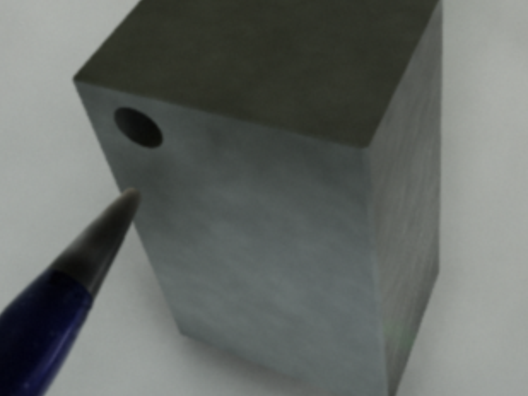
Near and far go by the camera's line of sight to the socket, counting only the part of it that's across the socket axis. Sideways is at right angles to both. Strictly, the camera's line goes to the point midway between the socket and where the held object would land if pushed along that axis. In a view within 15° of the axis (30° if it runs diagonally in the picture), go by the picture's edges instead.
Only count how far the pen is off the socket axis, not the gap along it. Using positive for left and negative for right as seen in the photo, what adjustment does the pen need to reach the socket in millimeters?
+5.8 mm
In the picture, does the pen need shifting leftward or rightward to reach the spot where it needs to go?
It needs shifting leftward.
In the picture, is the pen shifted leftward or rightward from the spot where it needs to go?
It's shifted rightward.
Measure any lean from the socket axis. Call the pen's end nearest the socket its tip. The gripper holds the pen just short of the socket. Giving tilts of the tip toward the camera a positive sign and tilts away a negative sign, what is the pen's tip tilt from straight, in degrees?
-3°
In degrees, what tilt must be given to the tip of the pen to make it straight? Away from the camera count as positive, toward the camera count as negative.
-3°
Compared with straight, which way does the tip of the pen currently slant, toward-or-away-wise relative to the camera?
Away from the camera
